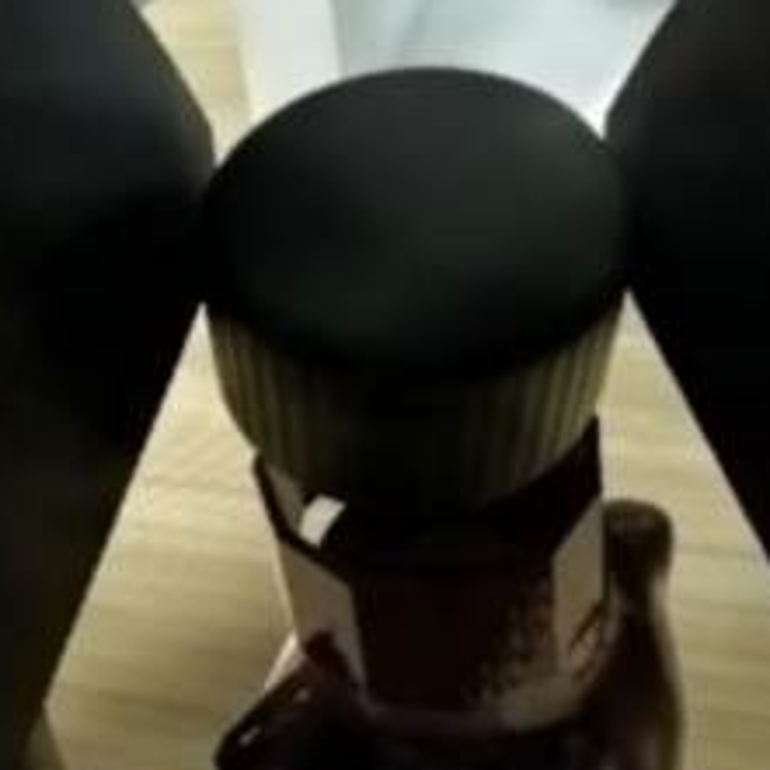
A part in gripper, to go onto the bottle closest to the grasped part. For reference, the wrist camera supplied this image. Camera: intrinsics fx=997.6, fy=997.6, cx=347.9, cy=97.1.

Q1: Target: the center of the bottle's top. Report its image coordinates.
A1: (424, 441)
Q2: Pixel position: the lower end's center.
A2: (410, 327)
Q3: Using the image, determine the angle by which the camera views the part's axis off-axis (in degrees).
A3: 35
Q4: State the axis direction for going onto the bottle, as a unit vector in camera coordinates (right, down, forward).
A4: [0.11, 0.89, 0.44]
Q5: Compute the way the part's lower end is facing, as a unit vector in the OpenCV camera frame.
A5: [0.05, 0.74, 0.67]
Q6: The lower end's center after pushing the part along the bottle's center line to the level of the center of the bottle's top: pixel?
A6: (418, 399)
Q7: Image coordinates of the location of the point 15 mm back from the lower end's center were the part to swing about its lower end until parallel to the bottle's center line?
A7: (396, 198)
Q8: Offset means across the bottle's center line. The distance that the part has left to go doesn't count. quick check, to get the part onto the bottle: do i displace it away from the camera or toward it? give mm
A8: toward the camera, 6 mm
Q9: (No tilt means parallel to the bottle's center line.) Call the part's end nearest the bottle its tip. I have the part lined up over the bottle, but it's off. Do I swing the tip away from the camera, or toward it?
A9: Toward the camera.
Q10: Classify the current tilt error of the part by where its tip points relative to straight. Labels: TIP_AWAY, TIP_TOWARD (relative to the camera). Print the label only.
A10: TIP_AWAY
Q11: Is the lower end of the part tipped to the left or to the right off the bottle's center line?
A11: left
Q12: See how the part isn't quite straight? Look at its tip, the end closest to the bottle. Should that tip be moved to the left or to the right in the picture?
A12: Right
